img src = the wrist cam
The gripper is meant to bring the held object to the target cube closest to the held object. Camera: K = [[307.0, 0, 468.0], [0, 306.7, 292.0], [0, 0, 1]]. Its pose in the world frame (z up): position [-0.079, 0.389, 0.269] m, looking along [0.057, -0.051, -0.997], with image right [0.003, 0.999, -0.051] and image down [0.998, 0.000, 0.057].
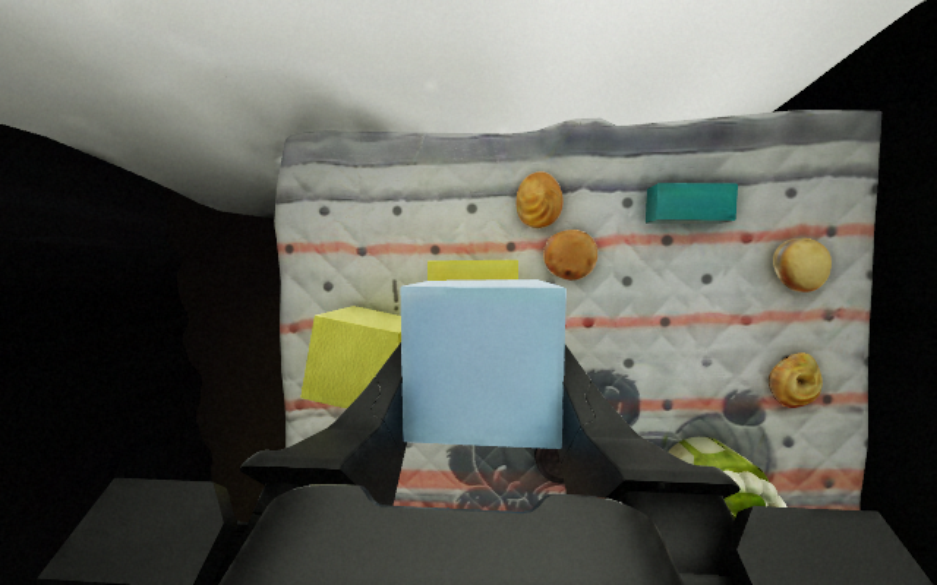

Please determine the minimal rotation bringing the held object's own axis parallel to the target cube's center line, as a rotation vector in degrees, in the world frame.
[0, -1, 0]
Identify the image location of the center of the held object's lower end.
(483, 334)
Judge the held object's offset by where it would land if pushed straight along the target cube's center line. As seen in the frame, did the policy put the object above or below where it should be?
Below
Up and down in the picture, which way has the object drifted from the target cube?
Down
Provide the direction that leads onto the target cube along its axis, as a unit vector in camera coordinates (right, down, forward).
[0.05, -0.06, 1.00]
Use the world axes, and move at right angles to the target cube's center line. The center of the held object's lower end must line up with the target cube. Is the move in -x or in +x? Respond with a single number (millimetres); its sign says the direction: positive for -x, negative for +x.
13.1
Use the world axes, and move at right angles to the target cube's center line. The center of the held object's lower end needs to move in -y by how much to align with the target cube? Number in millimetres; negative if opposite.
7.2
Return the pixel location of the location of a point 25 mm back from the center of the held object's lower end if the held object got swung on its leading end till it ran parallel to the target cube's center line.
(482, 343)
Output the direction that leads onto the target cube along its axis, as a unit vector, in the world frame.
[0.00, 0.00, -1.00]
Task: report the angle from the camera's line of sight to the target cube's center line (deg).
6°
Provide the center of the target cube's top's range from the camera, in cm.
20.6 cm
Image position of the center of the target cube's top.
(472, 304)
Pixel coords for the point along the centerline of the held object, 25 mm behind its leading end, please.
(482, 345)
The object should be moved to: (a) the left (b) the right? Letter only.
a
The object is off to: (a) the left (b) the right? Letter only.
b
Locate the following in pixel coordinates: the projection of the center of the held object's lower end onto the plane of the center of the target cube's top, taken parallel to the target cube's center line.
(483, 324)
